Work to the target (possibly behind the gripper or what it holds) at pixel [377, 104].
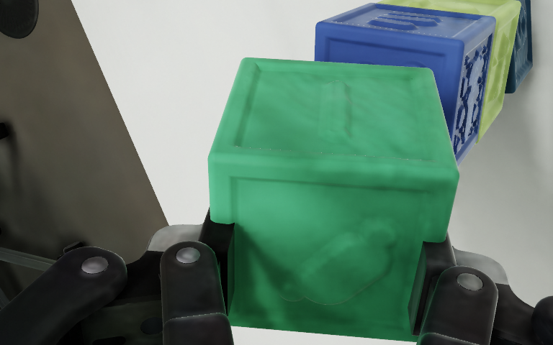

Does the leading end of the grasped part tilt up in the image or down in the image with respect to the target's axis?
up

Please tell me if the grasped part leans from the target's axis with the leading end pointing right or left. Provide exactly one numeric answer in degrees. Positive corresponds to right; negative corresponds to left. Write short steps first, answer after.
Leading end at [329, 141]
50 mm back along its center line: [324, 249]
If it were straight, that would be at [242, 208]
The difference has a component of 75.8 px right
At about 3.77 px/mm, that's 75.8 / 3.77 = 20.1 mm
Its rear end leans asin(20.1 / 50) = 24° that way, so its leading end points left
So: -24

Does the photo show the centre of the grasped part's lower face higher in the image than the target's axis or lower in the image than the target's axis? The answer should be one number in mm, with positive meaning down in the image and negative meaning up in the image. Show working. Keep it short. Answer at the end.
Leading end at [329, 141], target at [377, 104]
Gap along the axis ≈ 41.2 mm
Pushed straight on, it lands at [378, 104]
Its miss has a component of 0.2 px up in the image
Scale that way ≈ 2.66 px/mm
Offset = 0.2 / 2.66 = 0.1 mm
So: -0.1

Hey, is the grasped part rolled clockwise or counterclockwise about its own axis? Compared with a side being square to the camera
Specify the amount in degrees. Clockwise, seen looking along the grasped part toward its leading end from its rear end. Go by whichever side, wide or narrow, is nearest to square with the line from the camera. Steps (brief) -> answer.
Across its leading end, its midline runs from [242, 135] to [418, 147]
Square to the camera, that would run from [242, 138] to [419, 144]
So it's rolled about 2° clockwise
So: 2° clockwise

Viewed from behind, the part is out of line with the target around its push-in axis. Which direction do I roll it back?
Counterclockwise

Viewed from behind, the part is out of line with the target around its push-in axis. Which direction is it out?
Clockwise
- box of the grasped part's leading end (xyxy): [241, 54, 433, 216]
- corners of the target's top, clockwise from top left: [314, 21], [464, 41], [441, 187], [307, 155]
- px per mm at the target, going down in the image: 2.7
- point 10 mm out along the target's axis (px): [367, 112]
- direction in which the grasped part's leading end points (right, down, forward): [0.09, -0.56, 0.82]
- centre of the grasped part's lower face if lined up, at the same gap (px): [329, 141]
